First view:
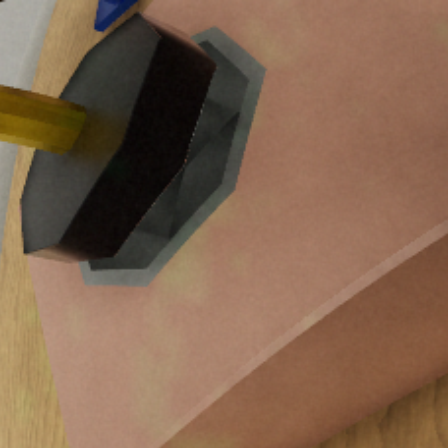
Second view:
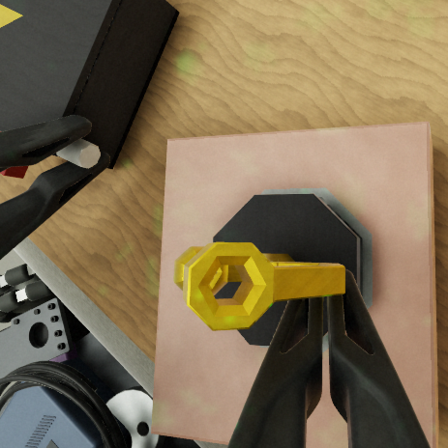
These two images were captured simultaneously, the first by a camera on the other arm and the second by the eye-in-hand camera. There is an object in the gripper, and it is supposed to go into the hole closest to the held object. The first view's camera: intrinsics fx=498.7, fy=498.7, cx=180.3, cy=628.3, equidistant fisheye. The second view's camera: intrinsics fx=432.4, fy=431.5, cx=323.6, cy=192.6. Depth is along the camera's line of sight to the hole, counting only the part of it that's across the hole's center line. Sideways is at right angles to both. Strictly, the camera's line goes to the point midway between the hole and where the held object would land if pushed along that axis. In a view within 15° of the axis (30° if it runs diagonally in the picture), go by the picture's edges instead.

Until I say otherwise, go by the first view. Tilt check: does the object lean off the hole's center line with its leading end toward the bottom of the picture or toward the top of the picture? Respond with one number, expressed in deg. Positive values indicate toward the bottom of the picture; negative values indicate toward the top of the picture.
1

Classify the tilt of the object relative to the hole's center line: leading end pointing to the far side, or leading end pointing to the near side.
Near side

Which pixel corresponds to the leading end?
[126, 147]

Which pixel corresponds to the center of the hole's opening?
[143, 153]

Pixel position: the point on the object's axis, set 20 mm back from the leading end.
[15, 116]

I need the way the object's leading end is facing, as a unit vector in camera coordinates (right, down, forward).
[0.81, -0.12, 0.58]

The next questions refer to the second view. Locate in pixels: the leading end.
[290, 267]

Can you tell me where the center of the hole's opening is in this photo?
[293, 267]

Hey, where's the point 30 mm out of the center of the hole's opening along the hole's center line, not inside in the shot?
[255, 271]

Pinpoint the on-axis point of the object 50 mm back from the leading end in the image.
[227, 274]

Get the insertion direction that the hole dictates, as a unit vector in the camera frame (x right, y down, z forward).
[0.27, 0.12, 0.95]

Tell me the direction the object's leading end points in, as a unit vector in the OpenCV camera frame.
[0.19, 0.14, 0.97]

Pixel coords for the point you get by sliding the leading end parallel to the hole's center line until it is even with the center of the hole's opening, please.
[293, 267]

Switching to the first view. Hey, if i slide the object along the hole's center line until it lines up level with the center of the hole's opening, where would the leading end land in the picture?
[143, 152]
